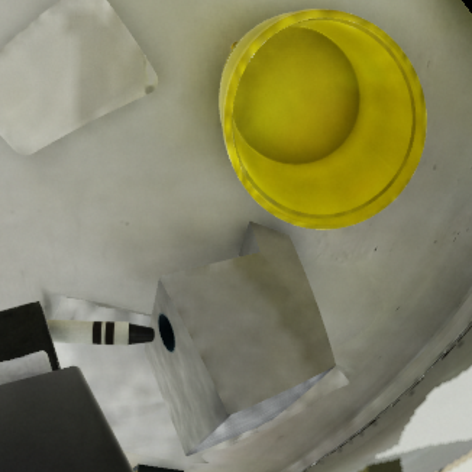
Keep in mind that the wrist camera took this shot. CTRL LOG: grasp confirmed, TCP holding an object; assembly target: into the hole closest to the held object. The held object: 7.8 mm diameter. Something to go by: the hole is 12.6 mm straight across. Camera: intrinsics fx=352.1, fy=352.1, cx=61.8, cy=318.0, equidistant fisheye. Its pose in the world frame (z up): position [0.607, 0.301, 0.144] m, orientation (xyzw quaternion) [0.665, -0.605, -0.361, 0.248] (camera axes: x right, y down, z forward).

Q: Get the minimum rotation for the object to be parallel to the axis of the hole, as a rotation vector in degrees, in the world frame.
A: [22, 3, -1]
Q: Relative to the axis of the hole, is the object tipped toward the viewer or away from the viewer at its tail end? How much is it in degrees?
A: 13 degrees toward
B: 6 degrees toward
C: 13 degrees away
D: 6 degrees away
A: C
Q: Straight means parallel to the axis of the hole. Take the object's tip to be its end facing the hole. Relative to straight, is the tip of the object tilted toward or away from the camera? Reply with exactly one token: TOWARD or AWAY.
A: TOWARD
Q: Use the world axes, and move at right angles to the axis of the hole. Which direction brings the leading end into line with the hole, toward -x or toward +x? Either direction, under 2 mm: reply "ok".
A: +x
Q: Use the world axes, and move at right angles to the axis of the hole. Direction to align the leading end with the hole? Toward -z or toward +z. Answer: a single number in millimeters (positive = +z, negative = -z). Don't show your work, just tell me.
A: +3.0
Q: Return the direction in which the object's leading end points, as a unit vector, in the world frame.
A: [0.13, -0.99, -0.04]
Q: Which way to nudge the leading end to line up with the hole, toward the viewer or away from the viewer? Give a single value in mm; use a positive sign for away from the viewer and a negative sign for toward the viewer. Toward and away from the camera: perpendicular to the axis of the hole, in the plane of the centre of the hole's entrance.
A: -5.1
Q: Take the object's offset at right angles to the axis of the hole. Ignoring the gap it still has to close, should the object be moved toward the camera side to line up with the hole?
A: Yes
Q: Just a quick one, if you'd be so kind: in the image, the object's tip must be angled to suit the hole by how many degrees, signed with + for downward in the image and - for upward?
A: -18°
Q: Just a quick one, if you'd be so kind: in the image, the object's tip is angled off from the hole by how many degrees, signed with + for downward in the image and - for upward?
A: +18°
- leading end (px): (154, 334)
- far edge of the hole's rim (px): (160, 334)
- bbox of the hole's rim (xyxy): [158, 314, 174, 351]
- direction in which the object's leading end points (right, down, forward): [0.98, 0.03, -0.19]
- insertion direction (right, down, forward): [0.96, -0.25, 0.07]
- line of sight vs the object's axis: 86 degrees
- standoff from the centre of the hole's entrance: 2.5 mm
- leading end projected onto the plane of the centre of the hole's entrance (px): (161, 332)
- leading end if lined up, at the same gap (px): (159, 335)
